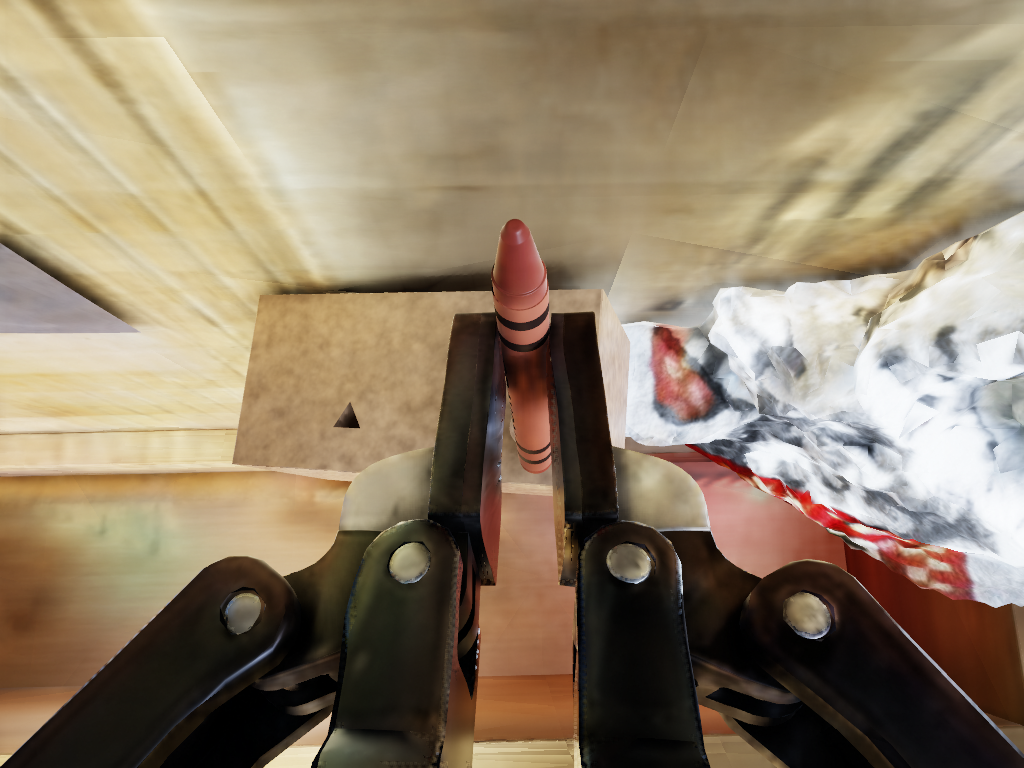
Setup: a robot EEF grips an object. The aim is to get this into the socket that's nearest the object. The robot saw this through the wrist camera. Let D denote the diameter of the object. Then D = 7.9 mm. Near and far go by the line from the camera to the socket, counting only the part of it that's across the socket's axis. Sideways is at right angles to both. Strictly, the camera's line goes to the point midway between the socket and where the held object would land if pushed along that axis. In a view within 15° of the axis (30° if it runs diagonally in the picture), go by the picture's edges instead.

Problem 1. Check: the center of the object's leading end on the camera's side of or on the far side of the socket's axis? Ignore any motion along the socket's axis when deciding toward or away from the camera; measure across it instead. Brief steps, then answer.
Leading end at (536, 459), socket at (528, 426)
Gap along the axis ≈ 3.5 mm
Pushed straight in, it lands at (539, 460)
Its miss has a component of 25.8 px towards the camera
Scale that way ≈ 4.03 px/mm
Offset = 25.8 / 4.03 = 6.4 mm
So: Camera's side
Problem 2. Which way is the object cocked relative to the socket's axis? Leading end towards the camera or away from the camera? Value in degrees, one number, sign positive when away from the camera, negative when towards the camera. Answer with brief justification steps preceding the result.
Leading end at (536, 459)
50 mm back along its center line: (526, 360)
If it were straight, that would be at (457, 424)
The difference has a component of 27.0 px towards the camera
At about 5.57 px/mm, that's 27.0 / 5.57 = 4.8 mm
Its tail end leans asin(4.8 / 50) = 6° that way, so its leading end points away from the camera
So: +6
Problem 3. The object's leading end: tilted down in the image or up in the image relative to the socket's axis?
Down
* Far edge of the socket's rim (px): (511, 418)
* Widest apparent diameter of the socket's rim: 39 px
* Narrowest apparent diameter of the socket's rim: 37 px
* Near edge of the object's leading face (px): (550, 466)
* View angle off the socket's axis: 18°
